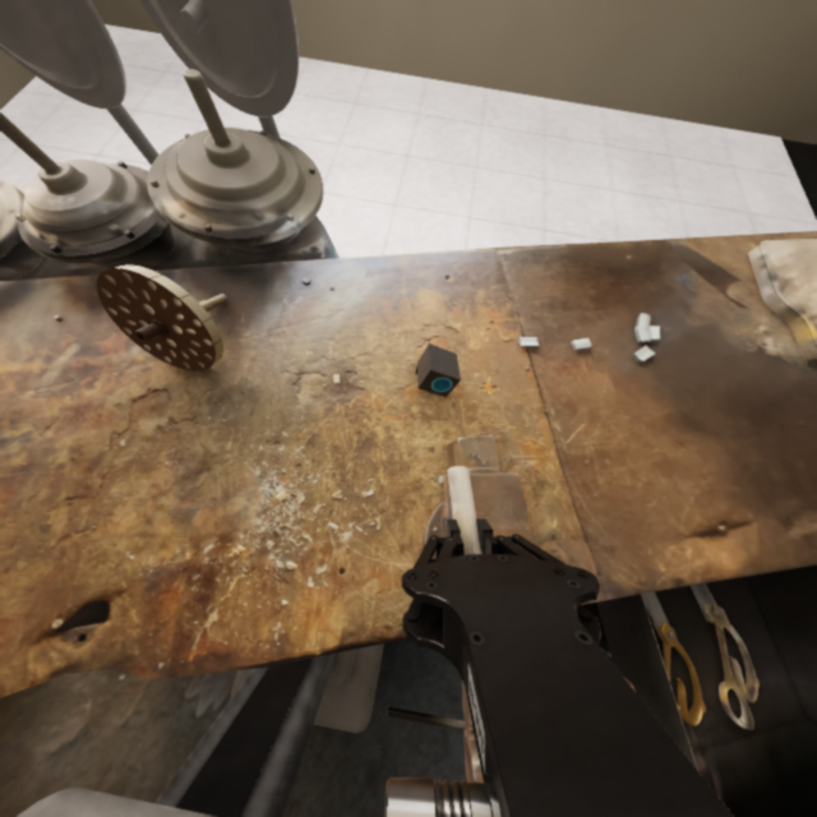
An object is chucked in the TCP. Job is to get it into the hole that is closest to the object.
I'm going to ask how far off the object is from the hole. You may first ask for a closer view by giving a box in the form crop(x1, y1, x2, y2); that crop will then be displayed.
crop(290, 270, 590, 570)
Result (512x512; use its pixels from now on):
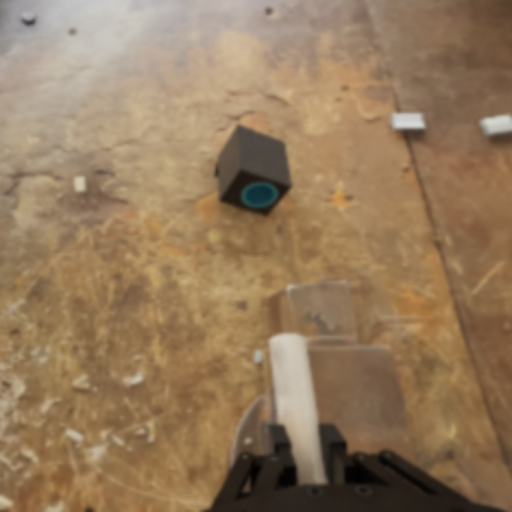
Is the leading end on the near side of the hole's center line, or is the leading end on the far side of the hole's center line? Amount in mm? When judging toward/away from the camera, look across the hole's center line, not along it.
Can't tell exactly from this view: probably between 20.0 mm to the near side and 10.0 mm to the near side. I'd look again from closer, or from another side.
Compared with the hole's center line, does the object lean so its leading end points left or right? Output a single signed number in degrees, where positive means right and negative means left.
-1
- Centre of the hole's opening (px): (259, 195)
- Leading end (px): (287, 339)
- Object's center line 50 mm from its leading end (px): (301, 449)
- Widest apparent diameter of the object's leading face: 36 px
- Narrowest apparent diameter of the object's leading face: 12 px
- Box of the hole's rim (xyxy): [244, 184, 274, 205]
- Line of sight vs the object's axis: 71 degrees
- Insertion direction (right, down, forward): [0.01, -0.78, 0.62]
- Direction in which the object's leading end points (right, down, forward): [-0.01, -0.83, 0.55]
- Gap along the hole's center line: 115.8 mm
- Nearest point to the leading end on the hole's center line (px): (275, 350)
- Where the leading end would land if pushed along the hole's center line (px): (267, 180)
